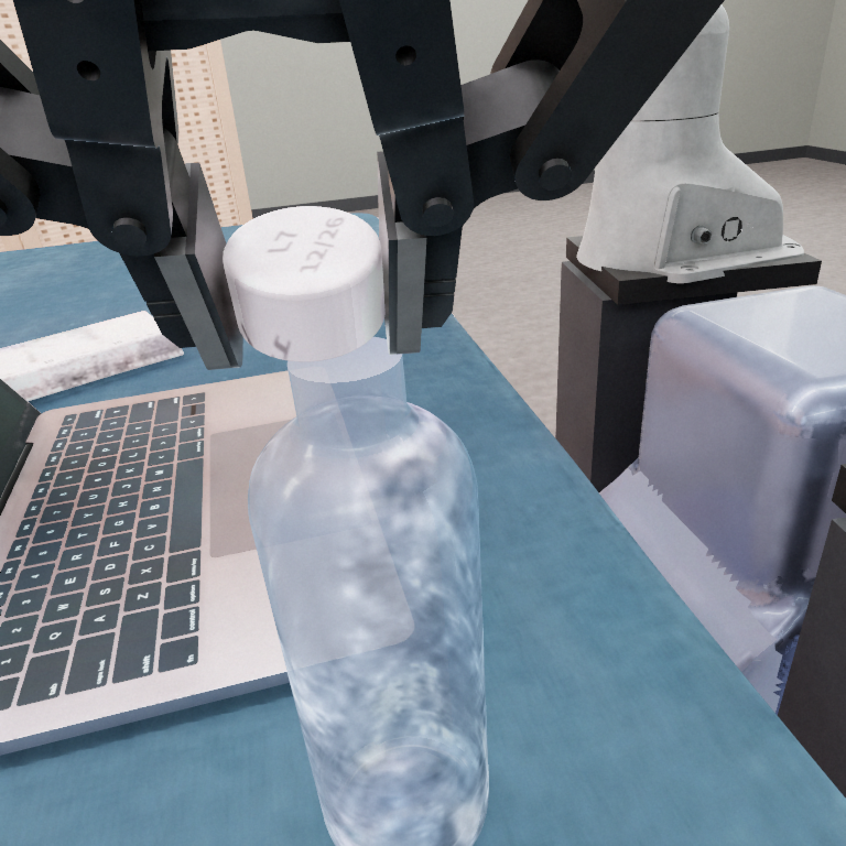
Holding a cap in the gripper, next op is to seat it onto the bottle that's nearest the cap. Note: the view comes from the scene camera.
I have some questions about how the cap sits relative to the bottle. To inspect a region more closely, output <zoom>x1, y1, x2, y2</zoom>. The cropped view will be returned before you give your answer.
<zoom>180, 180, 490, 490</zoom>
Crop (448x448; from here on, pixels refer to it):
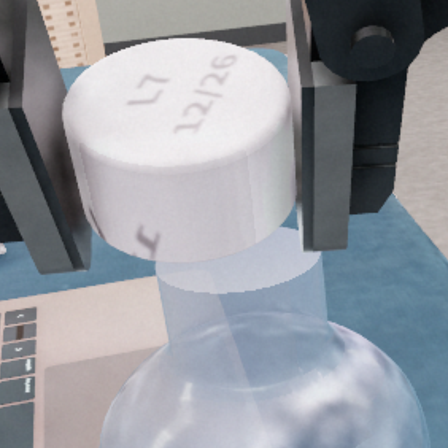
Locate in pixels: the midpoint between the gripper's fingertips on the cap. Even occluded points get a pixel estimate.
(189, 187)
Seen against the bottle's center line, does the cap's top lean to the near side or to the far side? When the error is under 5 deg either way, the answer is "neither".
Near side
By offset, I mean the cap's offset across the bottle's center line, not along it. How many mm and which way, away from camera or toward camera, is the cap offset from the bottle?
1.5 mm away from the camera.
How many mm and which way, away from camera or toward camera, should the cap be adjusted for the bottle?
1.5 mm toward the camera.
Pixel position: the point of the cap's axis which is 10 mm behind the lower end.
(183, 137)
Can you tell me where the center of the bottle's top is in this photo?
(238, 256)
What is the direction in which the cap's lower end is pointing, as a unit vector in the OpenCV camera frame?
[-0.01, 0.67, 0.74]
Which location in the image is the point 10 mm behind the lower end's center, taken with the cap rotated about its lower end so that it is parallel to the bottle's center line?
(181, 127)
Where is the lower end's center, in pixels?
(191, 191)
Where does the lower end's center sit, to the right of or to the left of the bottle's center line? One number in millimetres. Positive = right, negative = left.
-5.8
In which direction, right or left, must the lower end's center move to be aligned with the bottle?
Right
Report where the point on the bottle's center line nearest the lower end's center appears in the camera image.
(230, 190)
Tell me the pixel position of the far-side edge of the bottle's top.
(233, 226)
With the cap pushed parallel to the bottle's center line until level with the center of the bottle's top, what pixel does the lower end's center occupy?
(201, 257)
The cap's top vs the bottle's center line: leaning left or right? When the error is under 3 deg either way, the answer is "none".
none
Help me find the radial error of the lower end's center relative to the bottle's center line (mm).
6.0
